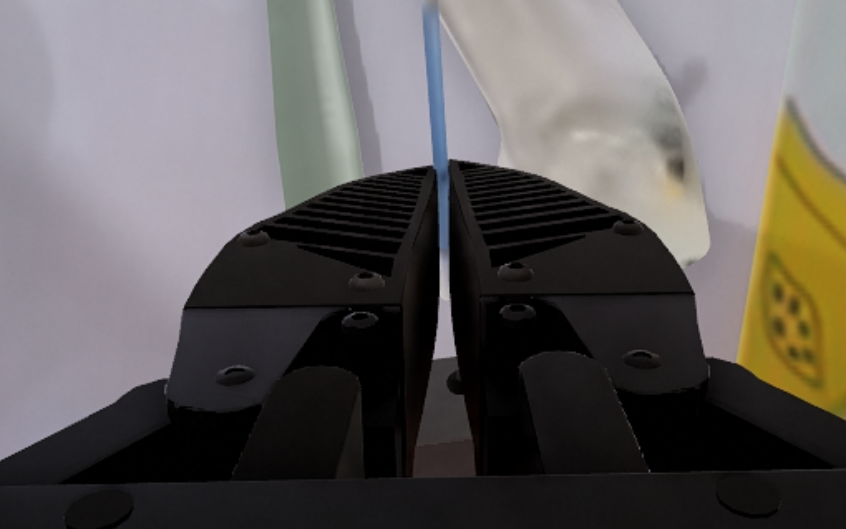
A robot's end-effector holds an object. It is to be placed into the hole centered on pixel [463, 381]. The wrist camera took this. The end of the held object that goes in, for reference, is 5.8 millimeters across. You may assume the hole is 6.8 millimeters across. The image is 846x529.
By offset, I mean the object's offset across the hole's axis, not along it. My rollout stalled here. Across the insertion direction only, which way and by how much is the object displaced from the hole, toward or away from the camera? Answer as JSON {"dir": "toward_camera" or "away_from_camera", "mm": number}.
{"dir": "away_from_camera", "mm": 7.6}
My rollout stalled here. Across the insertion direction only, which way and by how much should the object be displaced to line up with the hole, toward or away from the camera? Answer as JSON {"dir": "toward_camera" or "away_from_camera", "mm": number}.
{"dir": "toward_camera", "mm": 7.6}
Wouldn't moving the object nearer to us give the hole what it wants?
Yes
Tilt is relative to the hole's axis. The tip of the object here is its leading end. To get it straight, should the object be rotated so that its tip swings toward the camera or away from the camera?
Toward the camera
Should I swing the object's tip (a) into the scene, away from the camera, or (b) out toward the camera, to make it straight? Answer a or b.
b
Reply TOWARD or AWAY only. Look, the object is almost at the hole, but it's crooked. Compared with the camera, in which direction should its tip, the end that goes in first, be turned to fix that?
TOWARD
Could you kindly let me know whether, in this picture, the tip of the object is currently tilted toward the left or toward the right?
The tip is tilted toward the left.
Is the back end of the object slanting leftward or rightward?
It slants rightward.
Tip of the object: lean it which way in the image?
Right
